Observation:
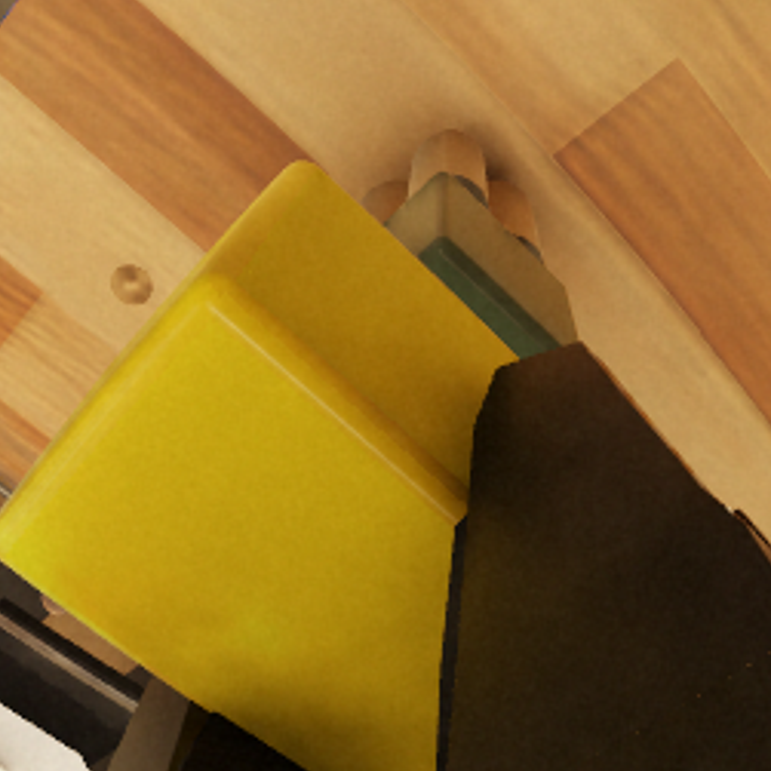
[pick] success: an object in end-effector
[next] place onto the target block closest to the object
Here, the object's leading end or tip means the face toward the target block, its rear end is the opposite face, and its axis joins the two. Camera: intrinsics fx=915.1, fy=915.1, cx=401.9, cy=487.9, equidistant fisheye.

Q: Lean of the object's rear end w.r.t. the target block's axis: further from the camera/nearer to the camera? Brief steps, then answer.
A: Leading end at [440, 476]
20 mm back along its center line: [424, 618]
If it were straight, that would be at [438, 629]
The difference has a component of 9.6 px nearer to the camera
At about 8.86 px/mm, that's 9.6 / 8.86 = 1.1 mm
Its rear end leans asin(1.1 / 20) = 3° that way, so its leading end points further from the camera
So: Nearer
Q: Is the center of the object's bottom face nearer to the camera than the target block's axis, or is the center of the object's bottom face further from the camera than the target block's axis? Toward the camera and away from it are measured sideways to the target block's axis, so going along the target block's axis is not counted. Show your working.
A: Leading end at [440, 476], target block at [439, 380]
Gap along the axis ≈ 32.4 mm
Pushed straight on, it lands at [442, 321]
Its miss has a component of 59.7 px nearer to the camera
Scale that way ≈ 6.85 px/mm
Offset = 59.7 / 6.85 = 8.7 mm
So: Nearer
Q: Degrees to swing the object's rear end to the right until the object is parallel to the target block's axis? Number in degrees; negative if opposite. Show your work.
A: Leading end at [440, 476]
20 mm back along its center line: [424, 618]
If it were straight, that would be at [438, 629]
The difference has a component of 13.9 px to the left
At about 12.79 px/mm, that's 13.9 / 12.79 = 1.1 mm
Its rear end leans asin(1.1 / 20) = 3° that way, so its leading end points to the right
So: 3
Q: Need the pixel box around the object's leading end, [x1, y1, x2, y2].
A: [110, 147, 738, 705]
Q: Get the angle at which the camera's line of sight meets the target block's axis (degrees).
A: 31°
